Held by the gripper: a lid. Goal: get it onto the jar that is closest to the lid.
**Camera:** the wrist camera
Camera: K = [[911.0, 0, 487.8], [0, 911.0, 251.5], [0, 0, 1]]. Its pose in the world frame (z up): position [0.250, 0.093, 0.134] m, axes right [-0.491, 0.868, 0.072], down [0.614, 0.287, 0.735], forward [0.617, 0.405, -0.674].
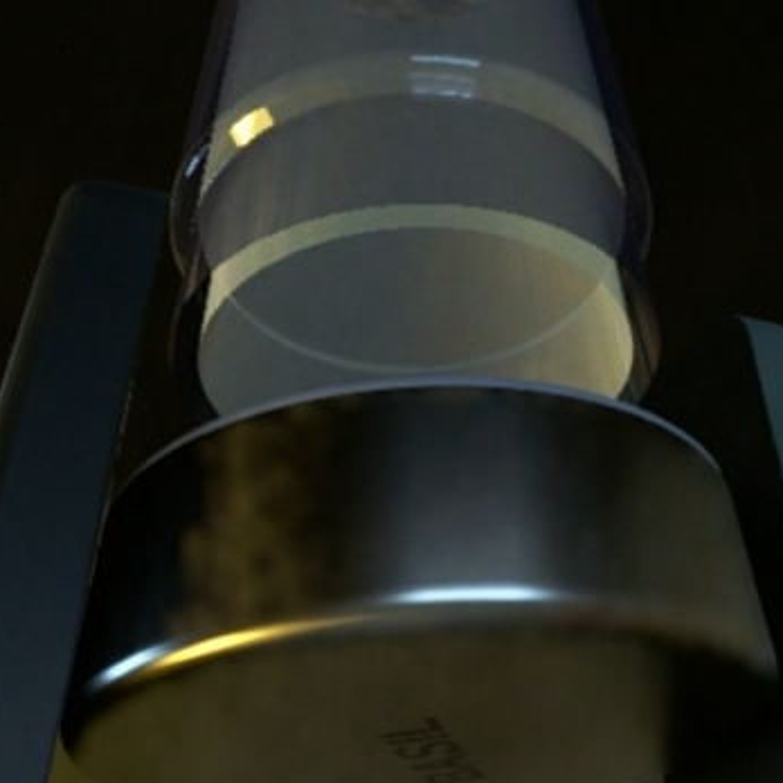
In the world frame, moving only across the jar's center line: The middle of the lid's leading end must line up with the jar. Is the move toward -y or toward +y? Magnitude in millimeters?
1.1 mm -y
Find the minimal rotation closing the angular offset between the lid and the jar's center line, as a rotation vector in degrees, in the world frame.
[1, 0, 0]
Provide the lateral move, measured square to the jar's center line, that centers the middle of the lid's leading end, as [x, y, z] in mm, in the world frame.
[-2.0, -1.1, 0.0]
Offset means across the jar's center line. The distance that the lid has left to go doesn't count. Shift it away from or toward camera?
Toward
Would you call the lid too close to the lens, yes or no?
No
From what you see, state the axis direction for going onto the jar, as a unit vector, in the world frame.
[0.00, 0.00, -1.00]
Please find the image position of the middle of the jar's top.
(417, 266)
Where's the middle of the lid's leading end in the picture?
(425, 545)
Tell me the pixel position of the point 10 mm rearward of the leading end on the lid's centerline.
(430, 688)
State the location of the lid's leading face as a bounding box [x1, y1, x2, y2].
[104, 373, 727, 652]
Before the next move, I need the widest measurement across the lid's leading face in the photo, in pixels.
625
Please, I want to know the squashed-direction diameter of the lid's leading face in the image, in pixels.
278
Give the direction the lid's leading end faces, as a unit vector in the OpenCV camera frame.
[-0.08, -0.74, 0.67]
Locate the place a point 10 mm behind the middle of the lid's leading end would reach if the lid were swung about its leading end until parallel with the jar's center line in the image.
(429, 688)
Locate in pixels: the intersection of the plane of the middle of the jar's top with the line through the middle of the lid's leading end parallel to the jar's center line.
(418, 283)
